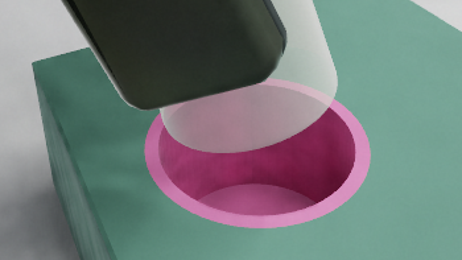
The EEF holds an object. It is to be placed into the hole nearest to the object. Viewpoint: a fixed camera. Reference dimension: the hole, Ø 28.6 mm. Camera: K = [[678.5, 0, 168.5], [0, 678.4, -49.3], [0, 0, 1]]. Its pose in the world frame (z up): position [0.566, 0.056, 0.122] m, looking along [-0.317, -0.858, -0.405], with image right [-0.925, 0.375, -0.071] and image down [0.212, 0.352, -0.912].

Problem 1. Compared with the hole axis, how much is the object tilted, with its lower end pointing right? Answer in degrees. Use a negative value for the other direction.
13
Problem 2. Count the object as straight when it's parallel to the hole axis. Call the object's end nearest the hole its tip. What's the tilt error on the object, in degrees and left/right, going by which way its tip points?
13° right
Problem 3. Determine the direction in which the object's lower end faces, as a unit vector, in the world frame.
[-0.18, 0.14, -0.97]
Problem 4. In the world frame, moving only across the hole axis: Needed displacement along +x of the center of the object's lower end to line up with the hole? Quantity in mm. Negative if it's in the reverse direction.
1
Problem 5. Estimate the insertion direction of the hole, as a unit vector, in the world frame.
[0.00, 0.00, -1.00]
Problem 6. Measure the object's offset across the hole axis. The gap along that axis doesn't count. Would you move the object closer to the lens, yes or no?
Yes
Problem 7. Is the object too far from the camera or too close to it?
Too far from the camera, by 4 mm.
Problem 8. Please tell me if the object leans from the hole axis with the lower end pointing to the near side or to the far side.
near side
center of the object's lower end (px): (248, 94)
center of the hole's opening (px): (255, 141)
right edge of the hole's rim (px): (354, 142)
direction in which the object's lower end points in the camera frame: [0.29, 0.90, 0.33]
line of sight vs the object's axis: 57°
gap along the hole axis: 5 mm
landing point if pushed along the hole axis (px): (248, 122)
